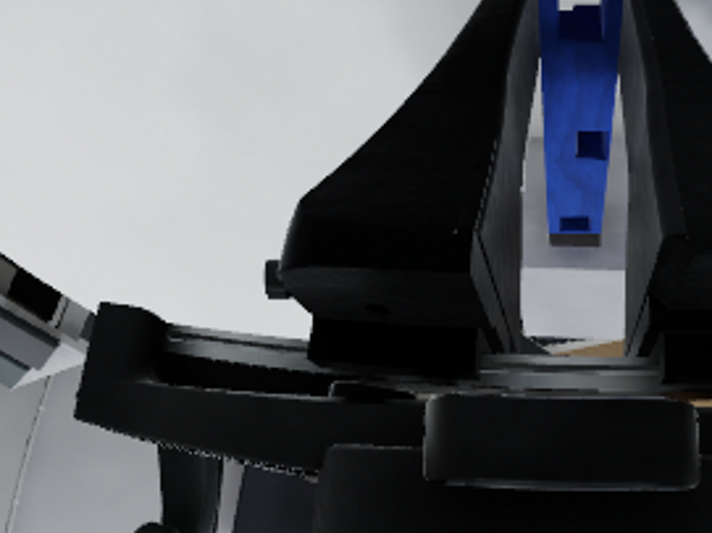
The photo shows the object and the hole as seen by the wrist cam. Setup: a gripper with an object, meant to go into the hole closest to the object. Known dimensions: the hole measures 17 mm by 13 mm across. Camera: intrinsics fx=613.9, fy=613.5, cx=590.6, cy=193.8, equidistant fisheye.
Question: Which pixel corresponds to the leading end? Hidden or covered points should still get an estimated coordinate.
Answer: [574, 216]
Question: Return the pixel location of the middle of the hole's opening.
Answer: [574, 229]
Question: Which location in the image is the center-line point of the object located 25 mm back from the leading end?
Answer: [575, 170]
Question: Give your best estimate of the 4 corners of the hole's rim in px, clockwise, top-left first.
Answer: [548, 211], [601, 213], [600, 247], [545, 245]
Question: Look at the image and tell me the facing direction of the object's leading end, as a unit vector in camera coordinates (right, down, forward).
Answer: [-0.04, 0.53, 0.85]
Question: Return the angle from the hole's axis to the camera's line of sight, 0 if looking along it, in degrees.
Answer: 35
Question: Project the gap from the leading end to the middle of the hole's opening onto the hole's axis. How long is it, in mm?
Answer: 7.4 mm
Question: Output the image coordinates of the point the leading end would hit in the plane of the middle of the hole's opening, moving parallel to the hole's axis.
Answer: [574, 230]
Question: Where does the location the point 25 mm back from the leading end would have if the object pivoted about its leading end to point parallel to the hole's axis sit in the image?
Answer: [575, 163]
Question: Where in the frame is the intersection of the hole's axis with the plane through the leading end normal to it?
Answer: [574, 215]
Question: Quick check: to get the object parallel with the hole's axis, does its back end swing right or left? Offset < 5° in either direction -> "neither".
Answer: neither
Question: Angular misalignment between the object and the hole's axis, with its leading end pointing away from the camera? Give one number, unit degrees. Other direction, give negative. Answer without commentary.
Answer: 6
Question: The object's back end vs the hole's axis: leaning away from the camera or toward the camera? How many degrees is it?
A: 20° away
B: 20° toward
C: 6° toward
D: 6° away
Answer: C
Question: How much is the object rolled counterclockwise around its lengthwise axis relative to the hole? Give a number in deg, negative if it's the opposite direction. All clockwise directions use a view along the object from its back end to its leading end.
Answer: 3
